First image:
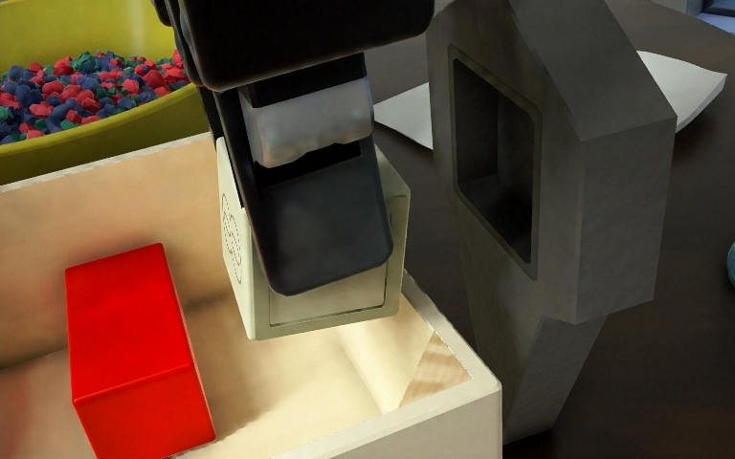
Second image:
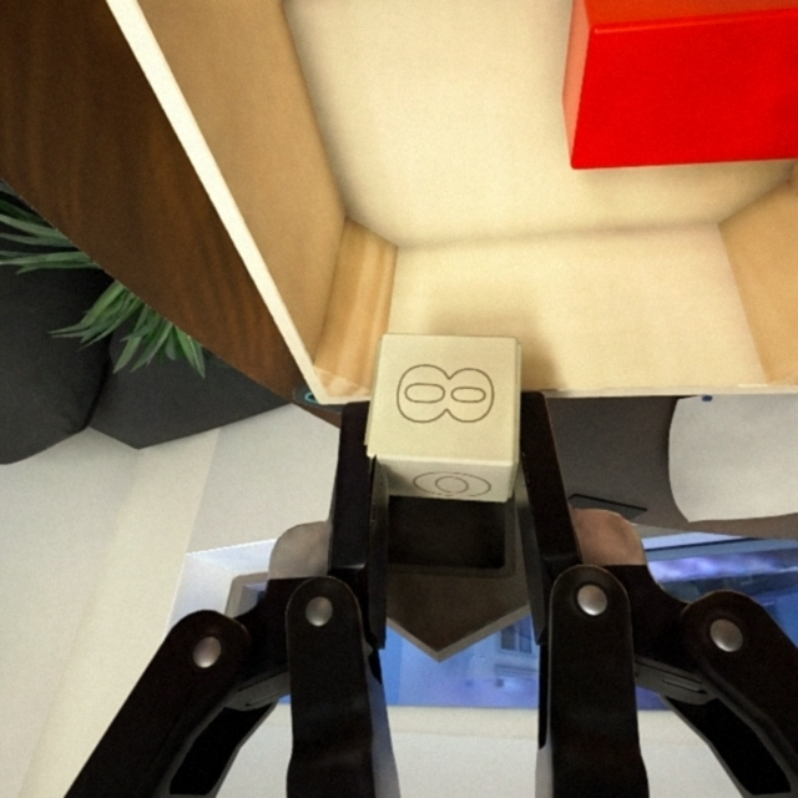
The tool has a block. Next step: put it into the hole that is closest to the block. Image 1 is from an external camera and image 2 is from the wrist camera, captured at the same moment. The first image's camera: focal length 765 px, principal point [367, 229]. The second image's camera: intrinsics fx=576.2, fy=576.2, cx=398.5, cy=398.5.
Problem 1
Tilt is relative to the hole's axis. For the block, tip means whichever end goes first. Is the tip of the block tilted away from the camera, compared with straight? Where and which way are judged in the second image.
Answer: Yes
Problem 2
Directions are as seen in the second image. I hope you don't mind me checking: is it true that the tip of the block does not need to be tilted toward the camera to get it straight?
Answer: No
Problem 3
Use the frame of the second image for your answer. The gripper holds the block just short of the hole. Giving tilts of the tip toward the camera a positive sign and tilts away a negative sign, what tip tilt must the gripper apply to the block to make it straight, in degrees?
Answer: +8.7°
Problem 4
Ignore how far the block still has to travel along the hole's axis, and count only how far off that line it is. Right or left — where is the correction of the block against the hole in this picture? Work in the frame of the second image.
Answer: Left
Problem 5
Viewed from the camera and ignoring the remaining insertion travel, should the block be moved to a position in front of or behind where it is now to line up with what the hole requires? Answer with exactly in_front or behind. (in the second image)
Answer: in_front
